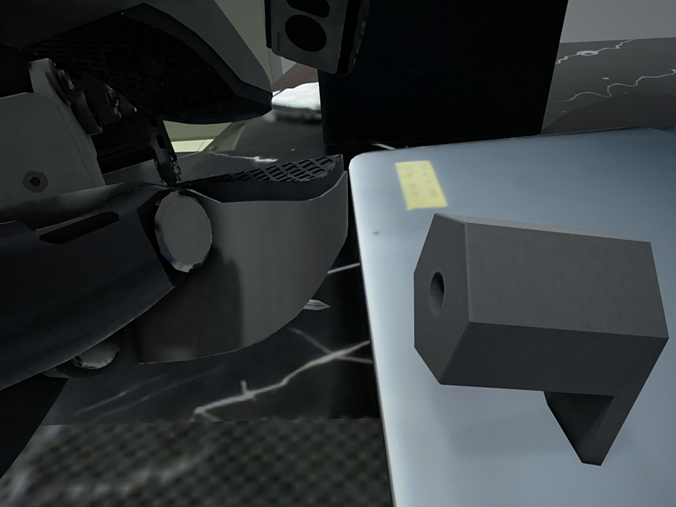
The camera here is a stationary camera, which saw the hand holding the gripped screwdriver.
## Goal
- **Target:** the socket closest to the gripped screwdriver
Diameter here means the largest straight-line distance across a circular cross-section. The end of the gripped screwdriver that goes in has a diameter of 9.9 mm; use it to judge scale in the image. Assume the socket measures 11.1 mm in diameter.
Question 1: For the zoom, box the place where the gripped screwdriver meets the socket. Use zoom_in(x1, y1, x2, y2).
zoom_in(290, 190, 500, 400)
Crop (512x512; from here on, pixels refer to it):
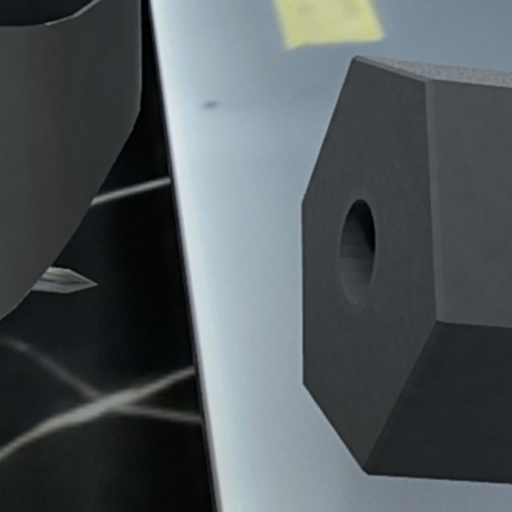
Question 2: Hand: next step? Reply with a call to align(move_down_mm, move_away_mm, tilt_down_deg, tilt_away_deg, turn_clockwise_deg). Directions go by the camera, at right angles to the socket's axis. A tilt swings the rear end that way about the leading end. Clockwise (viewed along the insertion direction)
align(-5.8, -3.5, 2, 0, 0)
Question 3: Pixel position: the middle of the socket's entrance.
[356, 251]
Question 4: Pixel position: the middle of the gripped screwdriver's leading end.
[97, 284]
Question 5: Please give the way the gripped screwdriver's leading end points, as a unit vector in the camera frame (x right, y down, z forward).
[0.99, 0.12, 0.12]
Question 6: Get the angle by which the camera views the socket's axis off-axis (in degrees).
71
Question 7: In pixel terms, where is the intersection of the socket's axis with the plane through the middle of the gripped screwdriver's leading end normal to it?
[106, 229]
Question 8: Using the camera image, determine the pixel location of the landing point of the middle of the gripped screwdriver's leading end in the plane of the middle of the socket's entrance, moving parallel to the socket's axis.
[342, 304]
